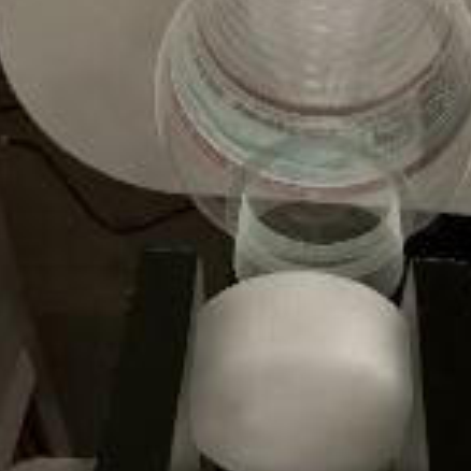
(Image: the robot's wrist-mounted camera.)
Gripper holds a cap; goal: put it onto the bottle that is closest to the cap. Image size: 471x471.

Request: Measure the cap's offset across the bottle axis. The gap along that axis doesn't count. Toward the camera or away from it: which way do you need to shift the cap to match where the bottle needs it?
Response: Away
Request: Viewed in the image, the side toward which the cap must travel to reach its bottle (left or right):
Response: Right
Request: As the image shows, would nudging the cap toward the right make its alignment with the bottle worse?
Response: No
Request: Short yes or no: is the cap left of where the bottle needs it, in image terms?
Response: Yes
